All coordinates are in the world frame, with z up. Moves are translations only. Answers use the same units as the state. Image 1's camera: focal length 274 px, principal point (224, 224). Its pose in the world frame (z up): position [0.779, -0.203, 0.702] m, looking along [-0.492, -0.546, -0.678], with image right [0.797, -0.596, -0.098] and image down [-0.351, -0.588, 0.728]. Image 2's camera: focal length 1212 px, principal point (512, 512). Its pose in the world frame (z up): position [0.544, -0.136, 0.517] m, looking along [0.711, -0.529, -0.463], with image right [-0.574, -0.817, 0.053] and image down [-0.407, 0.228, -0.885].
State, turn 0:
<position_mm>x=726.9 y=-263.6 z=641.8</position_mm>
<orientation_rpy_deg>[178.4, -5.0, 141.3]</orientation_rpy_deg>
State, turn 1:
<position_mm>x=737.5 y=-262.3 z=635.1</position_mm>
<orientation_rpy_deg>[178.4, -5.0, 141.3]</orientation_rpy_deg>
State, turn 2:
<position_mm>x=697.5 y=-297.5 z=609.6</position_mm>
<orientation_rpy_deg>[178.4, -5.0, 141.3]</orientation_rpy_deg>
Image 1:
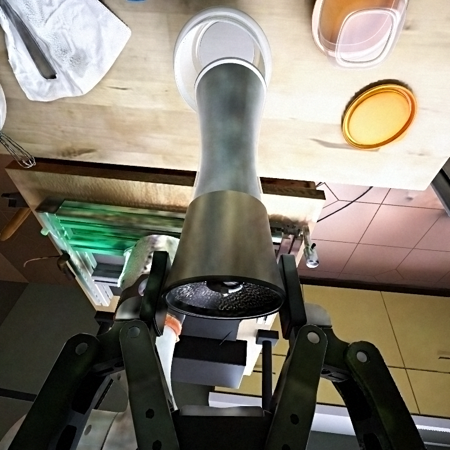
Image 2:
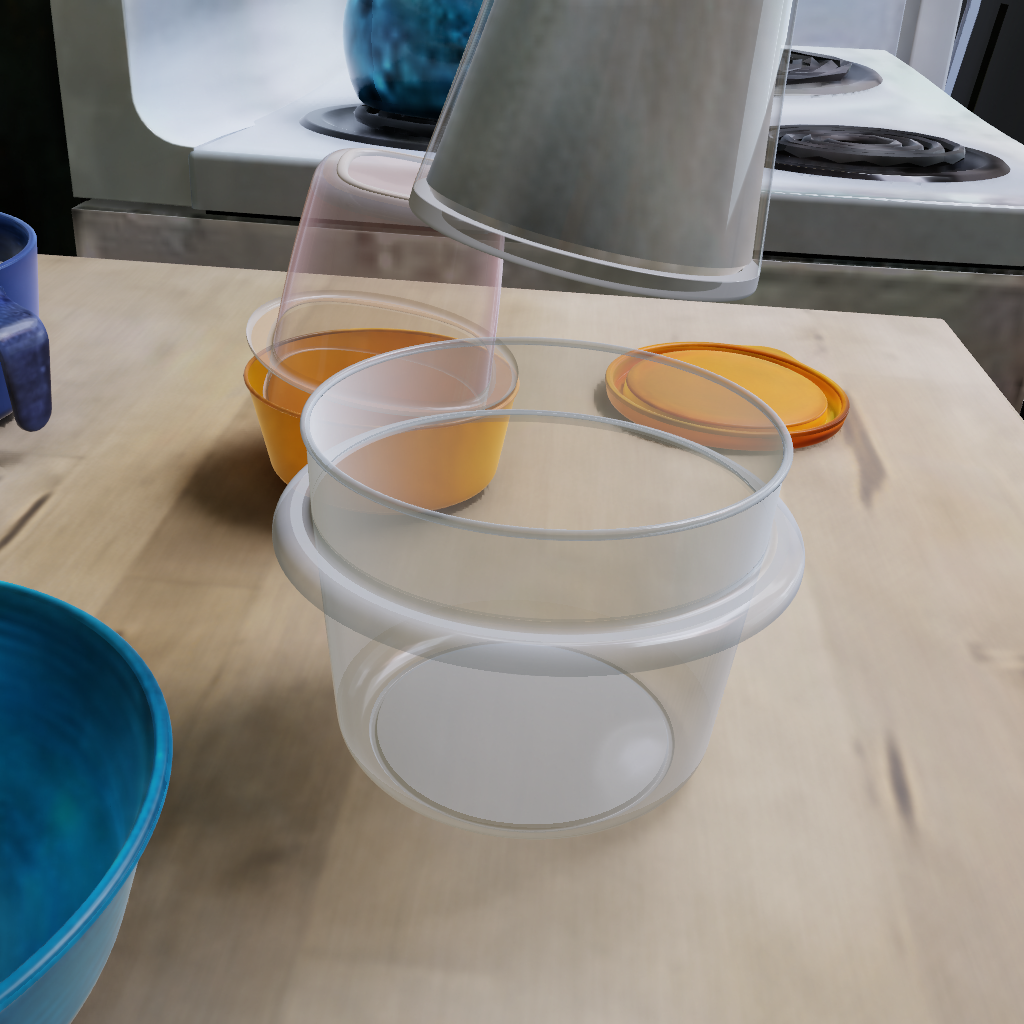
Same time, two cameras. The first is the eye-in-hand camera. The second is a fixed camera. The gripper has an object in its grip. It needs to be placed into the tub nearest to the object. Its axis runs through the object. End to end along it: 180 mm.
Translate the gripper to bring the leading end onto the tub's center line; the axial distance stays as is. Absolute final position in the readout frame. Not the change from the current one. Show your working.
Now at x=697.5 y=-297.5 z=609.6
Move by x=-7.2 y=10.9 z=0.0
x: 697.5 - 7.2 = 690.3
y: -297.5 + 10.9 = -286.6
z: 609.6 + 0.0 = 609.6
Answer: x=690.3 y=-286.6 z=609.6
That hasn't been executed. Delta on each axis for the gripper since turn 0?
x=-29.4 y=-33.9 z=-32.2
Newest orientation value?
[178.4, -5.0, 141.3]
